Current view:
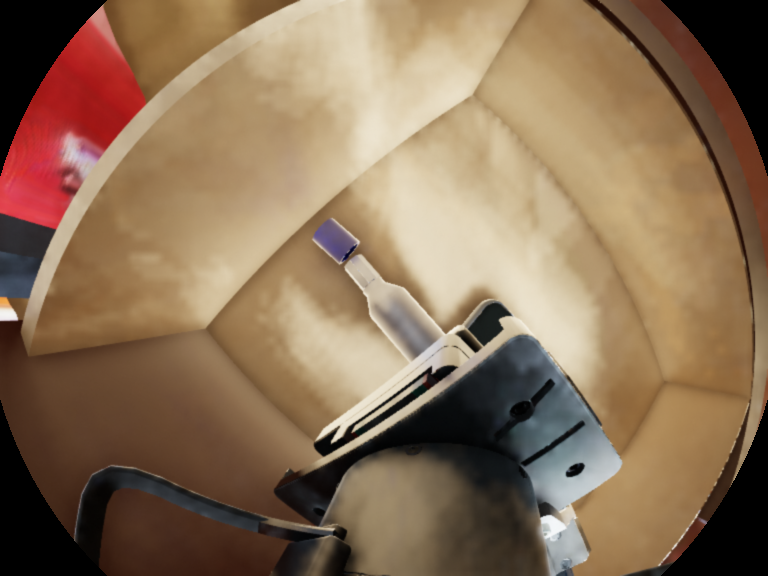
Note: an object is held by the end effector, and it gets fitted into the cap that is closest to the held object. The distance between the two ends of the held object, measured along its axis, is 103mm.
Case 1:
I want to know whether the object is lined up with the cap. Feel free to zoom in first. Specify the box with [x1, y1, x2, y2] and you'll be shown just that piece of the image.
[300, 220, 420, 340]
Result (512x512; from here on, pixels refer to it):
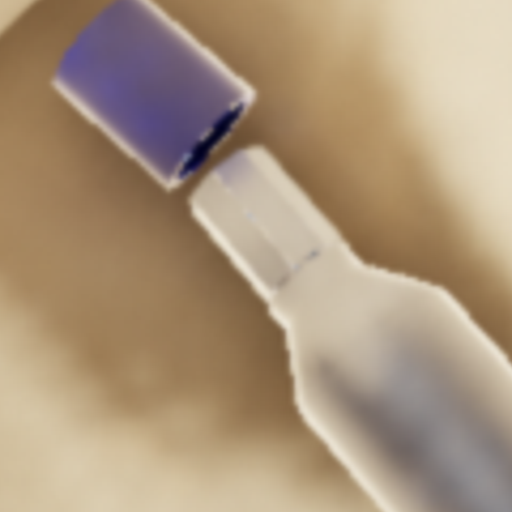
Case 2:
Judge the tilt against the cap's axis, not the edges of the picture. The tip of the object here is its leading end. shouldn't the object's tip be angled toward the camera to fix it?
yes
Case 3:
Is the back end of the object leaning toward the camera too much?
Yes
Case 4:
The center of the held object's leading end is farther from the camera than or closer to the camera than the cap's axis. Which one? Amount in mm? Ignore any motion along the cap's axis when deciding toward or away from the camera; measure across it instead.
Unclear from this view: somewhere between 7 mm closer and 11 mm farther. A closer look or another angle would help.
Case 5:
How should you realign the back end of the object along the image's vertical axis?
Tilt it up
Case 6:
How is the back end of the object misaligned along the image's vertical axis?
Tilted down
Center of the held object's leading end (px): (227, 179)
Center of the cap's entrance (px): (211, 140)
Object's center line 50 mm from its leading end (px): (458, 445)
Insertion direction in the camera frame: [-0.75, -0.66, -0.04]
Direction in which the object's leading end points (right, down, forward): [-0.64, -0.73, 0.22]
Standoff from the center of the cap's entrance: 5 mm
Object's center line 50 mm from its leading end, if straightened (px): (486, 409)
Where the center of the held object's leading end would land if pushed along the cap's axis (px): (202, 157)
